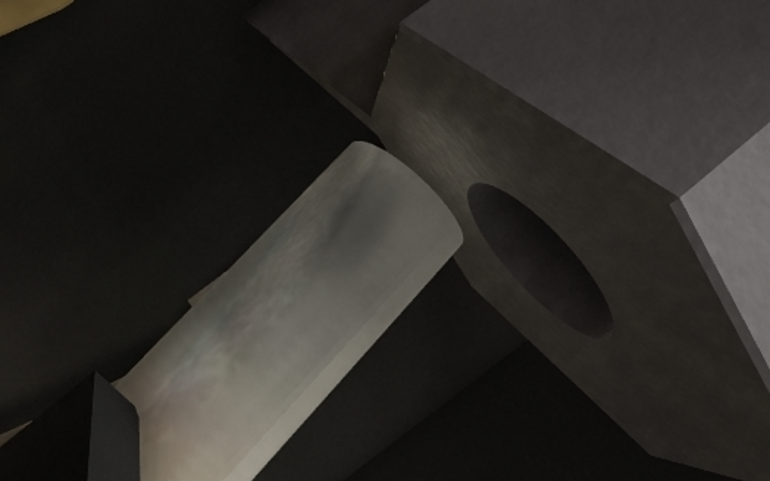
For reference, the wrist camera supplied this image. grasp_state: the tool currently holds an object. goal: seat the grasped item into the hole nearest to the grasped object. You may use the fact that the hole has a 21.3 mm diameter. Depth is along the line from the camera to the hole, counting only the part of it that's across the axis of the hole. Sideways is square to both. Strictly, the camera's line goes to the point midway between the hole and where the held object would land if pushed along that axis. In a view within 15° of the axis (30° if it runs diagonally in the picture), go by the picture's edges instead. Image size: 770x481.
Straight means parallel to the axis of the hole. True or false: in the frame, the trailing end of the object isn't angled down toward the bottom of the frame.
False
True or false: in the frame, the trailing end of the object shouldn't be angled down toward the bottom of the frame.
True
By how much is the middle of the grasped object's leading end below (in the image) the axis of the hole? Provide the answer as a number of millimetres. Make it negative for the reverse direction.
-15.0
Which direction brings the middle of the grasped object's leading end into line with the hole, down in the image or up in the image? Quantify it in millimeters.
Down, 15.0 mm
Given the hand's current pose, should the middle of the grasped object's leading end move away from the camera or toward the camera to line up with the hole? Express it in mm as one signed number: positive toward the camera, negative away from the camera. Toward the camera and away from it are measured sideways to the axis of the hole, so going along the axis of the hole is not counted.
5.6
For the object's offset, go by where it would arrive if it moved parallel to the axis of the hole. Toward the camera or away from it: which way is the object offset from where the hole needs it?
Away
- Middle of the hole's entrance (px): [534, 259]
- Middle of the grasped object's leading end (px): [405, 192]
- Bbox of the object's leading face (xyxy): [351, 139, 464, 244]
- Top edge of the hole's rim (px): [470, 185]
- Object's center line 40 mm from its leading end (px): [174, 440]
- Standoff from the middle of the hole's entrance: 5.0 mm
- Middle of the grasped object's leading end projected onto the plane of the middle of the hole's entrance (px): [436, 168]
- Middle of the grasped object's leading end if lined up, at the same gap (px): [501, 286]
